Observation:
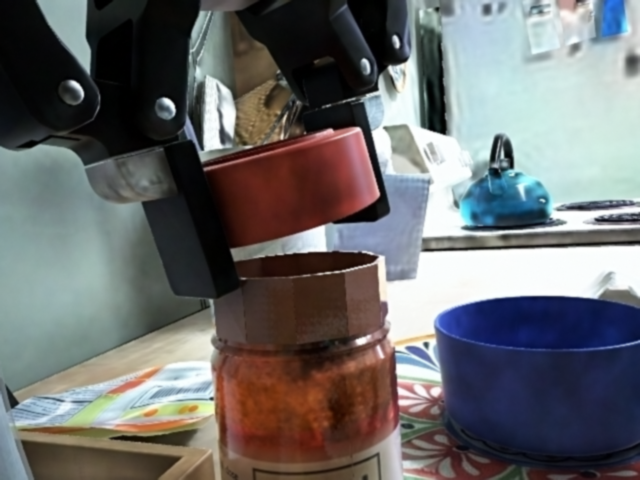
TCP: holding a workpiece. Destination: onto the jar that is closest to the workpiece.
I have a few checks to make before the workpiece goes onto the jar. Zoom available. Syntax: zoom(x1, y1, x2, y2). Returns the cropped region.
zoom(120, 60, 460, 400)
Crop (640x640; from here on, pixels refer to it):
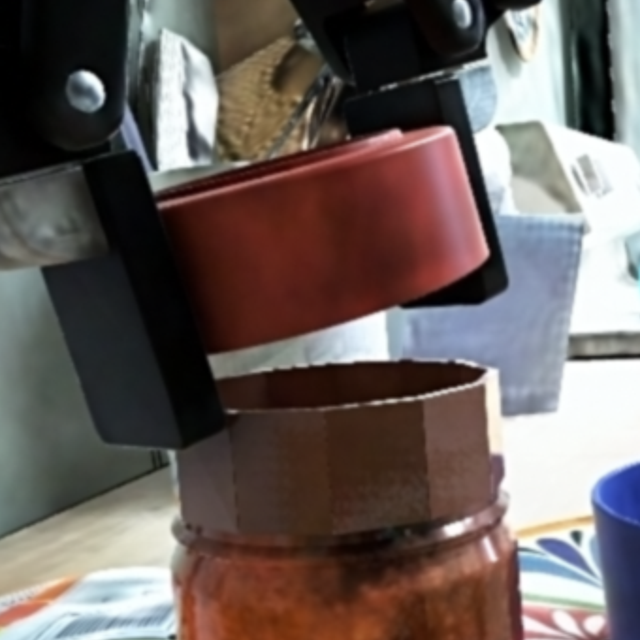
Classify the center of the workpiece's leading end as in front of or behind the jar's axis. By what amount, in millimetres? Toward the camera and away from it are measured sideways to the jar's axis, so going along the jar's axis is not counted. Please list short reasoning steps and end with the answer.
Leading end at (305, 298), jar at (331, 381)
Gap along the axis ≈ 12.5 mm
Pushed straight on, it lands at (313, 381)
Its miss has a component of 1.6 px away from the viewer
Scale that way ≈ 0.92 px/mm
Offset = 1.6 / 0.92 = 1.7 mm
Answer: behind, 1.7 mm
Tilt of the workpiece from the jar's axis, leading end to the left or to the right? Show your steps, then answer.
Leading end at (305, 298)
20 mm back along its center line: (269, 168)
If it were straight, that would be at (294, 164)
The difference has a component of 24.4 px to the left
At about 6.82 px/mm, that's 24.4 / 6.82 = 3.6 mm
Its top leans asin(3.6 / 20) = 10° that way, so its leading end points to the right
Answer: right
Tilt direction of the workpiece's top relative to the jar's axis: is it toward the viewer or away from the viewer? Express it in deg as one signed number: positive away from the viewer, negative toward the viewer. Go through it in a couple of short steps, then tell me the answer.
If it were straight, the workpiece would be seen about 87° from end-on
It's seen about 81° from end-on
Its top leans 87 - 81 = 6° toward the viewer, so its leading end points away from the viewer
Answer: -6
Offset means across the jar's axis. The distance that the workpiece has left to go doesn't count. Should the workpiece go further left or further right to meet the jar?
right
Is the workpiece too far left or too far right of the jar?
left
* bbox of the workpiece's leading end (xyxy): [121, 246, 489, 361]
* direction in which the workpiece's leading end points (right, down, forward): [0.25, 0.95, 0.21]
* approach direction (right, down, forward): [0.08, 0.99, 0.10]
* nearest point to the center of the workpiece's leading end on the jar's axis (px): (324, 297)
